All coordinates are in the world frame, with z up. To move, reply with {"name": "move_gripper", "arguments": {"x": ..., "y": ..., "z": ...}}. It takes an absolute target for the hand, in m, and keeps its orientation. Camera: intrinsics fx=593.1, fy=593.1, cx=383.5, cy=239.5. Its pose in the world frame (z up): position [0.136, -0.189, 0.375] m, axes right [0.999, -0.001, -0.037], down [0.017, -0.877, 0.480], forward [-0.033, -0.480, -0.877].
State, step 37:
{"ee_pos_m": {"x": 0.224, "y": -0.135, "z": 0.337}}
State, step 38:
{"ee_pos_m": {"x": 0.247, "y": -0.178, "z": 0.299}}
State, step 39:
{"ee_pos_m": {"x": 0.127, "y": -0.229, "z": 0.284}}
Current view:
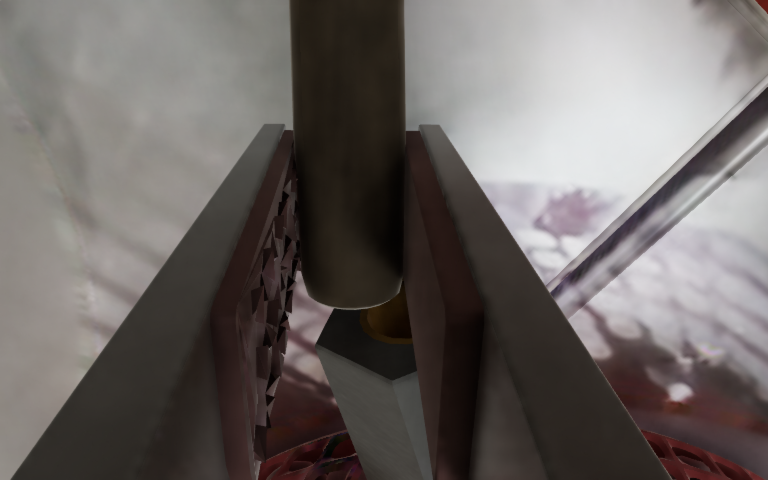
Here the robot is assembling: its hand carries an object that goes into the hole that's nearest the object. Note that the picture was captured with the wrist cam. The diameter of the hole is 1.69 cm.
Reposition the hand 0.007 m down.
{"name": "move_gripper", "arguments": {"x": 0.127, "y": -0.229, "z": 0.277}}
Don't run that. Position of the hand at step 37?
{"x": 0.224, "y": -0.135, "z": 0.337}
